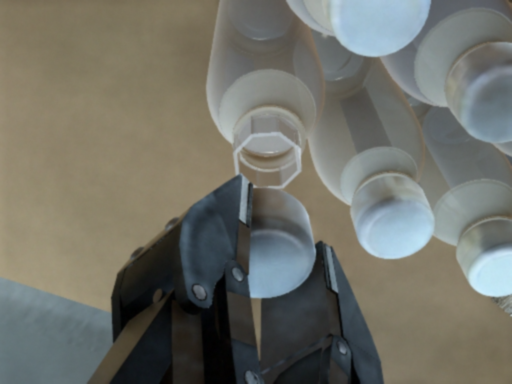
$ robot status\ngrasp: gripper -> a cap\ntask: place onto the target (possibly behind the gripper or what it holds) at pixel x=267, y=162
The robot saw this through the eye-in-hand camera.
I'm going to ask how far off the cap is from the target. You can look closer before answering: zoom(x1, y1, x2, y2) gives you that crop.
zoom(170, 80, 390, 300)
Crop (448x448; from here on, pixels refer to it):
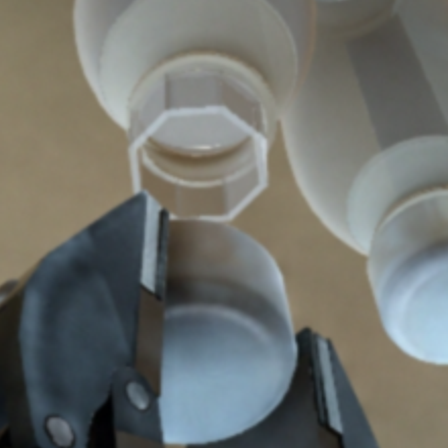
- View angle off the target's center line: 32°
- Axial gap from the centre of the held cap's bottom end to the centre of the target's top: 31.9 mm
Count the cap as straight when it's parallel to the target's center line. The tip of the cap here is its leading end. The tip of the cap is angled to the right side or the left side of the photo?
It is angled to the left side.
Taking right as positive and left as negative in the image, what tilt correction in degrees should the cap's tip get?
3°
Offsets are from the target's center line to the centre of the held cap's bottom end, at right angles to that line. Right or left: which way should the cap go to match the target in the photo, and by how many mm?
Right, 3.4 mm
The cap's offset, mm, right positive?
-3.4 mm
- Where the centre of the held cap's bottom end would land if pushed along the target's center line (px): (181, 192)
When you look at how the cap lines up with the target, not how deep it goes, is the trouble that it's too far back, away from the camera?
Yes
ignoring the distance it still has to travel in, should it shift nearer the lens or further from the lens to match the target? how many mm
nearer the lens, 5.4 mm
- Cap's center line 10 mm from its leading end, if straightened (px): (186, 340)
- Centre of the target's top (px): (198, 167)
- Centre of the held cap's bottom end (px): (184, 299)
